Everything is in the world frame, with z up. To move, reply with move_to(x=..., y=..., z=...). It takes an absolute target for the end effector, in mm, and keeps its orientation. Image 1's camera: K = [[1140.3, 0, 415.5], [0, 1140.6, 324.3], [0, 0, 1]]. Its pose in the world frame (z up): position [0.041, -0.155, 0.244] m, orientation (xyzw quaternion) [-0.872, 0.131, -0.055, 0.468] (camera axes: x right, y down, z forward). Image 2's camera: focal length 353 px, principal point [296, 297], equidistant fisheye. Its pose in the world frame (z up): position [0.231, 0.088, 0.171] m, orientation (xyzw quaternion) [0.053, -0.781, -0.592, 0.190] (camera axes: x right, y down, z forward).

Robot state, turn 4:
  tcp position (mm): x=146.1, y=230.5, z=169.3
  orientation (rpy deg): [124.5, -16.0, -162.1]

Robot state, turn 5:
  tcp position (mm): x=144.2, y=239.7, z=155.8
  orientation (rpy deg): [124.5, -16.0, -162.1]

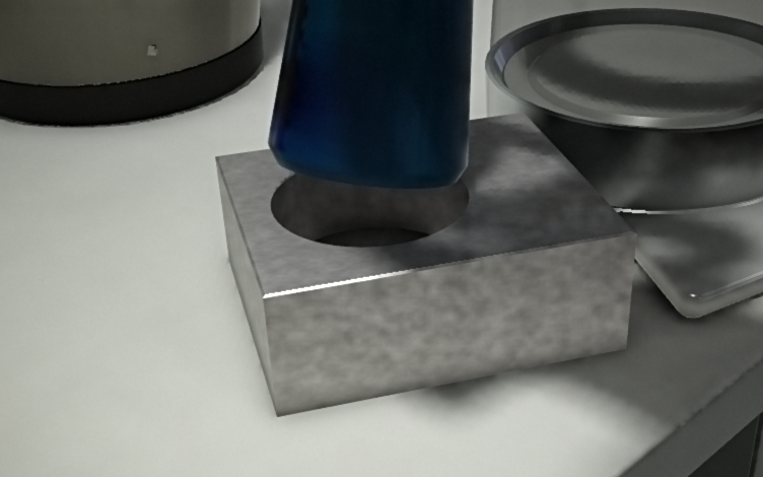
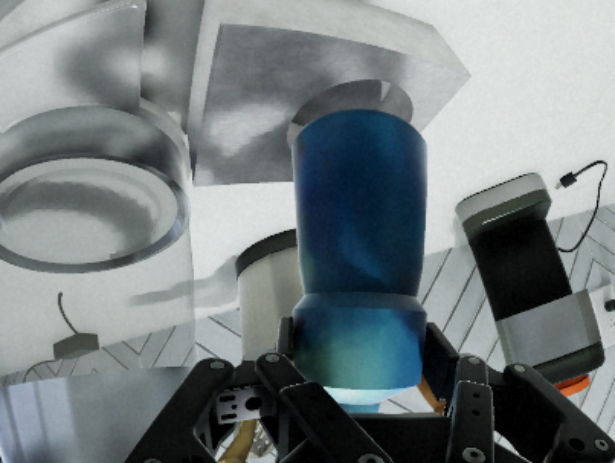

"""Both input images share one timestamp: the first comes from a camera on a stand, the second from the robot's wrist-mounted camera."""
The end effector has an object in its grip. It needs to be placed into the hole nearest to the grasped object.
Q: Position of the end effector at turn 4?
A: x=146.1, y=230.5, z=169.3

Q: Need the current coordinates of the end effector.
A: x=144.2, y=239.7, z=155.8

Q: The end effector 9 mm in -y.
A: move_to(x=144.2, y=230.7, z=155.8)
